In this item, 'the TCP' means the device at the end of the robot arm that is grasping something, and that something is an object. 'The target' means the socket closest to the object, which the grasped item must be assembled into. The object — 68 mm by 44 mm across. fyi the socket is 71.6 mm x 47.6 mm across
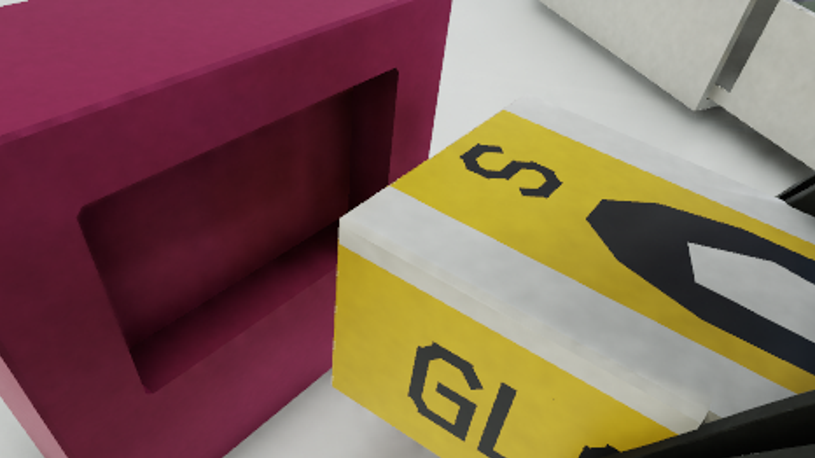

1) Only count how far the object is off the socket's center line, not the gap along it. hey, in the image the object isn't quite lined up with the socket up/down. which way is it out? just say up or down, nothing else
up
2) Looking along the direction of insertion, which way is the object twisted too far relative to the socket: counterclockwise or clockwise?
clockwise
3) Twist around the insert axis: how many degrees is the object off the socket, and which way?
3.0°, clockwise
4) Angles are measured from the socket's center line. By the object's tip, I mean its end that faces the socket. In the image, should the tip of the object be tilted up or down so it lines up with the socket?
up
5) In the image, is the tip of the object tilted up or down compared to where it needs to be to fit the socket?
down
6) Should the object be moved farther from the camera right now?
No
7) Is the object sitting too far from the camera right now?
Yes
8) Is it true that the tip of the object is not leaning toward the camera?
No
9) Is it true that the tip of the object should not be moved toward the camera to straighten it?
Yes
